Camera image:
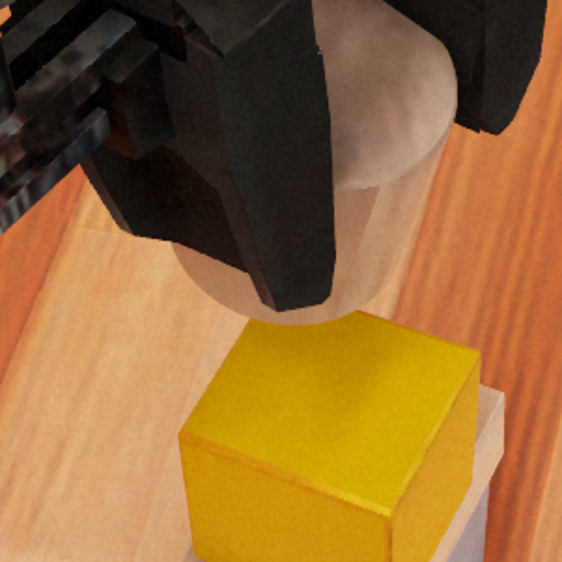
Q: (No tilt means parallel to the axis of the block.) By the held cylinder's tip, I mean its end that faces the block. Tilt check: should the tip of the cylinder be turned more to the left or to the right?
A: right
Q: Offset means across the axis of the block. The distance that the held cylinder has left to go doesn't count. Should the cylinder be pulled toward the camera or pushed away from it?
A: pulled
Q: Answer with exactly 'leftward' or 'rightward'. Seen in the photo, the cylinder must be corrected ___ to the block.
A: rightward
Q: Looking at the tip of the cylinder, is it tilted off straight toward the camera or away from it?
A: Away
